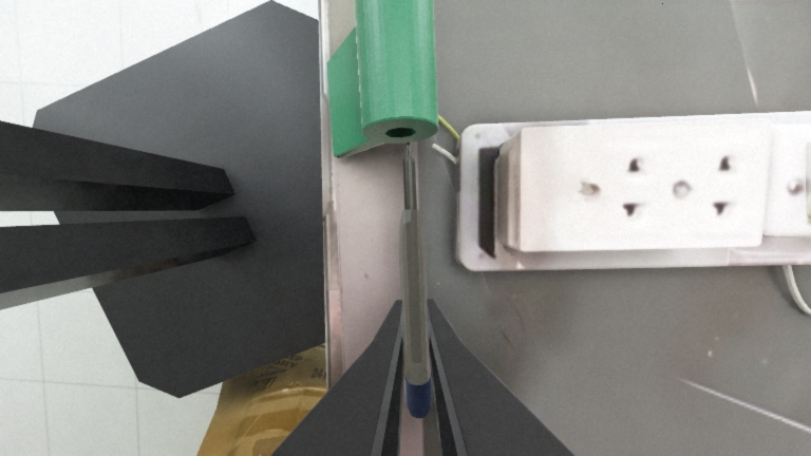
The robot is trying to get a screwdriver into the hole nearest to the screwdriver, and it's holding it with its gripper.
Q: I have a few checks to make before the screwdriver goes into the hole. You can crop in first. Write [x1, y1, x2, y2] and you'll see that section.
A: [330, 90, 440, 200]
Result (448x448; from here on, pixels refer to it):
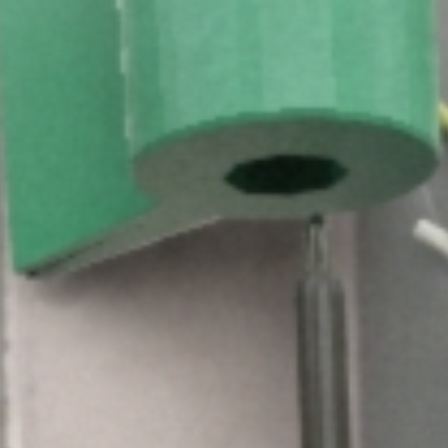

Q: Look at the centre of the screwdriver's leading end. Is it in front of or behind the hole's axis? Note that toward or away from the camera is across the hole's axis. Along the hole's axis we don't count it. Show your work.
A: Leading end at (315, 205), hole at (286, 176)
Gap along the axis ≈ 2.1 mm
Pushed straight in, it lands at (314, 185)
Its miss has a component of 10.3 px away from the viewer
Scale that way ≈ 3.06 px/mm
Offset = 10.3 / 3.06 = 3.4 mm
=> Behind

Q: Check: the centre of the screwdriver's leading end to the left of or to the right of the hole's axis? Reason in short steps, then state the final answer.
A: Leading end at (315, 205), hole at (286, 176)
Gap along the axis ≈ 2.1 mm
Pushed straight in, it lands at (314, 185)
Its miss has a component of 28.4 px to the right
Scale that way ≈ 9.59 px/mm
Offset = 28.4 / 9.59 = 3.0 mm
=> Right

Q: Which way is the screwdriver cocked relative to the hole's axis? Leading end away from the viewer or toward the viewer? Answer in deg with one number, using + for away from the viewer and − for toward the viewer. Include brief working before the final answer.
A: If it were straight, the screwdriver would be seen about 74° from end-on
It's seen about 74° from end-on
Its back end leans 74 - 74 = 0°
=> 0
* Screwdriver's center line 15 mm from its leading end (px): (321, 348)
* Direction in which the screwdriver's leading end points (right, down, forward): [-0.04, -1.00, -0.08]
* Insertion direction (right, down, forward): [-0.05, -1.00, -0.08]
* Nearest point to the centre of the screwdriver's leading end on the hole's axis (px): (287, 197)
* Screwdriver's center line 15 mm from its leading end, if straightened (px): (323, 348)
